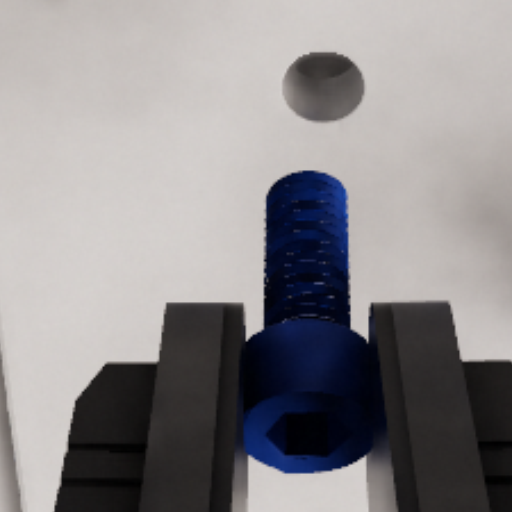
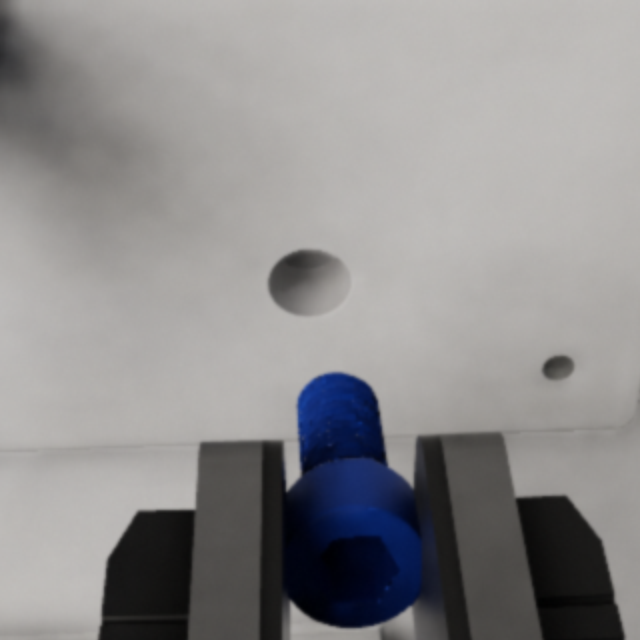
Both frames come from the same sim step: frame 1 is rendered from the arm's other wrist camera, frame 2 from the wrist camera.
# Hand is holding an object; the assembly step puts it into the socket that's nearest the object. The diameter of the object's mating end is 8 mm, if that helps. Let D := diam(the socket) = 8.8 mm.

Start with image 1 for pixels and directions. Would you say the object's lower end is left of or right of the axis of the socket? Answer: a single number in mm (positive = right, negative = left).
-2
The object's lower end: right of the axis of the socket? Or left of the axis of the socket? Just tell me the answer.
left
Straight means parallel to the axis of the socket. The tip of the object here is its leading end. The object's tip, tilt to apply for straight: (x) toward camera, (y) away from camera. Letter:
y
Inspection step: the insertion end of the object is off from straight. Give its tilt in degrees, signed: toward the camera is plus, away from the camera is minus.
11°
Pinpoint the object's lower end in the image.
(306, 196)
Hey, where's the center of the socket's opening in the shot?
(323, 88)
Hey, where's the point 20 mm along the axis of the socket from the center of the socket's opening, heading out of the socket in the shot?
(325, 192)
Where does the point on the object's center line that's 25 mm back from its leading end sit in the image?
(307, 404)
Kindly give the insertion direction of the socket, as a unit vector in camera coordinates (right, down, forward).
[0.01, -0.56, 0.83]
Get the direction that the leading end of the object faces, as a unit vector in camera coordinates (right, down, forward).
[0.01, -0.72, 0.70]
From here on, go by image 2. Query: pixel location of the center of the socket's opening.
(310, 284)
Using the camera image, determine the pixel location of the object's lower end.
(337, 405)
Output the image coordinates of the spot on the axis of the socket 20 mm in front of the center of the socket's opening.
(318, 402)
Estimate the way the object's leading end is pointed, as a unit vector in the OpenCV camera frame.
[-0.08, -0.53, 0.85]
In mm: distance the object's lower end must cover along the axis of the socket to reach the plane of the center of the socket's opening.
21 mm
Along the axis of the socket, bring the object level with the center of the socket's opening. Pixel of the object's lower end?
(327, 283)
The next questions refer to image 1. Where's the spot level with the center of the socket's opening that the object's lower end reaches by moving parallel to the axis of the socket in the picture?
(306, 88)
